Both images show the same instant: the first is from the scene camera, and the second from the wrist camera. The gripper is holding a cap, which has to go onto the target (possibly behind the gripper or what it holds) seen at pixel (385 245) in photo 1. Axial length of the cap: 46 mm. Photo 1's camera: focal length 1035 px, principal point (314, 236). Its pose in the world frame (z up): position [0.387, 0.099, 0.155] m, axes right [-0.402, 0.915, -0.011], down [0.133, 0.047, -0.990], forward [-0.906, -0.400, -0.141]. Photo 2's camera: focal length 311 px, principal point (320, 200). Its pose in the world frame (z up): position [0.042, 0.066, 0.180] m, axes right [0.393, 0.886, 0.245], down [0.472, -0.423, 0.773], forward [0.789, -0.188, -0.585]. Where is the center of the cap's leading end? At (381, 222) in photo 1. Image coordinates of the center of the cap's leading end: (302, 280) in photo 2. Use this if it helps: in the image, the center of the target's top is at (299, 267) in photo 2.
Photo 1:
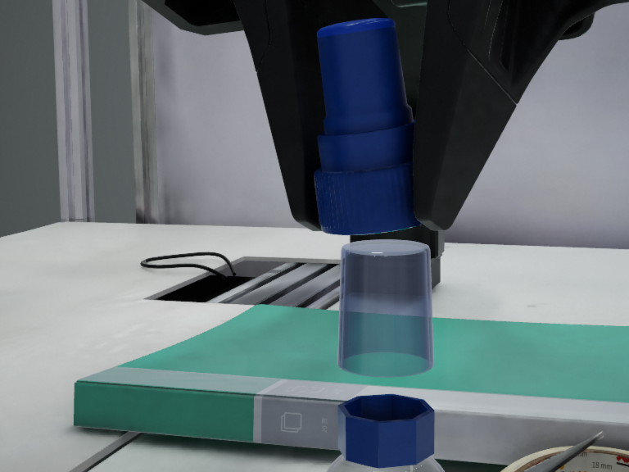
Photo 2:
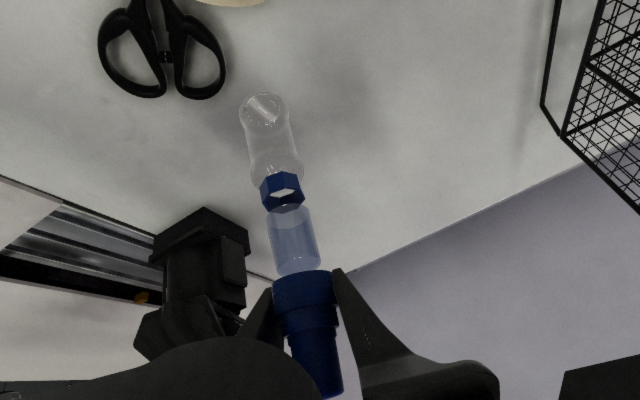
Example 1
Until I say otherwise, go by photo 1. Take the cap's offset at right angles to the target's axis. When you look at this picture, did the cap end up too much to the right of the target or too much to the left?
left
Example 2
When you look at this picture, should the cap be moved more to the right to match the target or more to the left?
right
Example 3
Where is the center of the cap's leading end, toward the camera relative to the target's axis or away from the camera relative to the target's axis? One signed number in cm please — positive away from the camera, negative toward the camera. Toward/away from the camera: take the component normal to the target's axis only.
-0.1
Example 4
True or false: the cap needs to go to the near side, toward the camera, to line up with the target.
False
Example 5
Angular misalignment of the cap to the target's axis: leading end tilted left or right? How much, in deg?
right, 7 degrees
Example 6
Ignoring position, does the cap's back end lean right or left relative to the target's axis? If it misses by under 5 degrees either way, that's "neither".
left
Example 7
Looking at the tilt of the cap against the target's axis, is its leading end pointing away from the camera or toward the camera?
away
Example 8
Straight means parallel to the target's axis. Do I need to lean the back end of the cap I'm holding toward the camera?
No.
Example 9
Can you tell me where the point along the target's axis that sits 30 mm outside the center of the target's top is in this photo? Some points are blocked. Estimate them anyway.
(385, 114)
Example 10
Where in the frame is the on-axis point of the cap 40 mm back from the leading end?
(358, 46)
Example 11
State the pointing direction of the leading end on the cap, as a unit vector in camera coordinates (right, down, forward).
[0.14, 0.97, 0.18]
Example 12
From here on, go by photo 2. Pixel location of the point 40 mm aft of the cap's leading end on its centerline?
(319, 382)
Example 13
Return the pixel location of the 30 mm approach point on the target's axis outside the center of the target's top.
(315, 336)
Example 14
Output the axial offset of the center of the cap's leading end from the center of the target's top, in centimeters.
0.6 cm
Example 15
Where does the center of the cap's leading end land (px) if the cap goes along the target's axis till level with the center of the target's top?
(300, 269)
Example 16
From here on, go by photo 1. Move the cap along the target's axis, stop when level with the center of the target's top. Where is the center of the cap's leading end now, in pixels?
(381, 246)
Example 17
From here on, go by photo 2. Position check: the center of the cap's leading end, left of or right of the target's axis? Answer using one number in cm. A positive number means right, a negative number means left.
0.0
